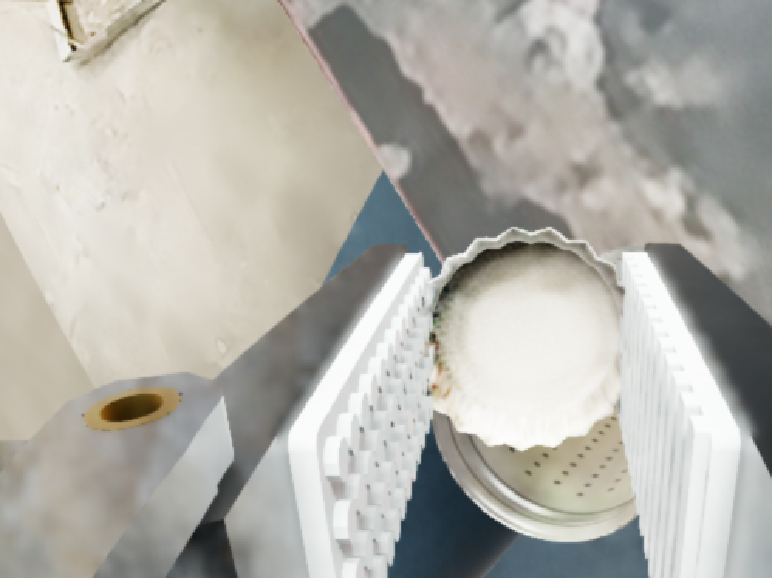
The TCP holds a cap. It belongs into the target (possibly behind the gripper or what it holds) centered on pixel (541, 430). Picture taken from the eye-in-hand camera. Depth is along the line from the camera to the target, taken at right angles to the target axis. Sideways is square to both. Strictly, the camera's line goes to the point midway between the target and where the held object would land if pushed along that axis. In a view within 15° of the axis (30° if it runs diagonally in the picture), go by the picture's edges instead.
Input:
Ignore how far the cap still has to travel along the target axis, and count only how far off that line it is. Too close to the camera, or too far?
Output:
Too close.
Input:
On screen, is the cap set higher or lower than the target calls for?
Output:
higher
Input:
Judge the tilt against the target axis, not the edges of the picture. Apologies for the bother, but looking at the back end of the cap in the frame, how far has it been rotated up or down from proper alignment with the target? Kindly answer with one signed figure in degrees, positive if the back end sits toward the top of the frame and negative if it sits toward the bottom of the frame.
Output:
-18°
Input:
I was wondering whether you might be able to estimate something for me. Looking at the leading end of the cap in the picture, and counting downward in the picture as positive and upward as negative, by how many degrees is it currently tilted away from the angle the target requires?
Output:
-18°
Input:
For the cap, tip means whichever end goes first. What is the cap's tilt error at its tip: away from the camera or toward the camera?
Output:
The tip is off by 17° away from the camera.
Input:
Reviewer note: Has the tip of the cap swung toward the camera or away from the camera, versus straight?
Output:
The tip has swung 17° away from the camera.
